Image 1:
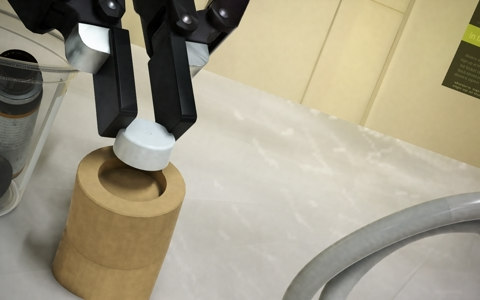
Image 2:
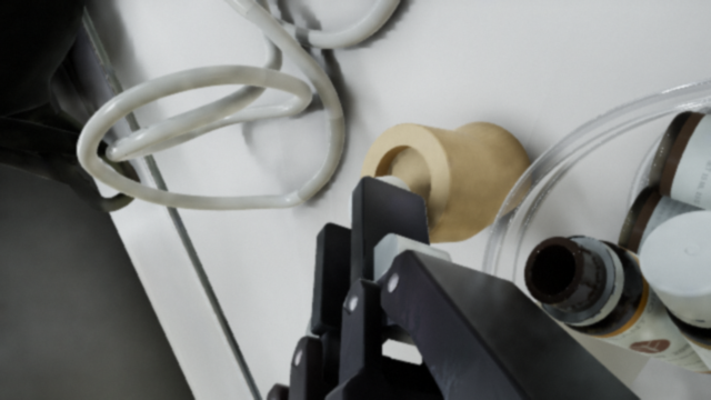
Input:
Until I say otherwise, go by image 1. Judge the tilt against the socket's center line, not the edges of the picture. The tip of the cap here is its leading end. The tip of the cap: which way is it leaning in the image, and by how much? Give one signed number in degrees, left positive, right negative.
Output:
3.5°

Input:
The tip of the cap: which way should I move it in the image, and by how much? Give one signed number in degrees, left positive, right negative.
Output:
-3.5°

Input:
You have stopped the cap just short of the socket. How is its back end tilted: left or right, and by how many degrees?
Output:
Right, 3.5°

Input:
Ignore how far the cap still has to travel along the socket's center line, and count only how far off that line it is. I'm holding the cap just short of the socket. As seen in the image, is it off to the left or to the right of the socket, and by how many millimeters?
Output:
To the right, 0.8 mm

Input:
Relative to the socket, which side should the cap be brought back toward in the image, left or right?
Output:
Left

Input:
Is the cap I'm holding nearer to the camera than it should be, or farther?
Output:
It's farther than it should be.

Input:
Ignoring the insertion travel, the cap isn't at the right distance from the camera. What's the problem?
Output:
It's too far from the camera.

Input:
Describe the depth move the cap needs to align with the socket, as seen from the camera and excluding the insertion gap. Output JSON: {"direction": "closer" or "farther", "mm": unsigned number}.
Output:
{"direction": "closer", "mm": 8.4}

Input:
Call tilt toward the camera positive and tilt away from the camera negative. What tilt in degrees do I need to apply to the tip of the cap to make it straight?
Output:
-7.3°
